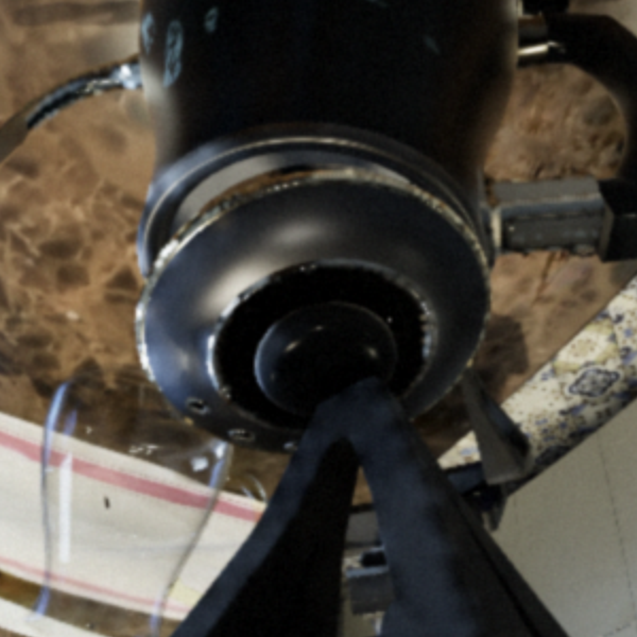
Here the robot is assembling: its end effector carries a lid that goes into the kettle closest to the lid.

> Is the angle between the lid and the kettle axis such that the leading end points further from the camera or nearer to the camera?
further

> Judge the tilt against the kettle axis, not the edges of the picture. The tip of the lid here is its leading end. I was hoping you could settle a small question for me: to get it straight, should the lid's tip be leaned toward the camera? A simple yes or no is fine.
Yes

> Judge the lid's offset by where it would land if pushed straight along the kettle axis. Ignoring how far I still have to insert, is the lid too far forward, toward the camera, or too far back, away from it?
It's too far forward.

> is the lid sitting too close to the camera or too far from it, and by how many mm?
too close to the camera, 9.6 mm
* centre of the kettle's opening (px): [310, 278]
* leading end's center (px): [309, 294]
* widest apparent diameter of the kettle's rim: 325 px
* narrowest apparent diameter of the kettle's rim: 226 px
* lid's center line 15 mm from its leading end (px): [319, 335]
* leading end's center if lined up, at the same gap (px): [307, 320]
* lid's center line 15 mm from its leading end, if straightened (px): [305, 344]
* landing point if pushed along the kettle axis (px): [312, 252]
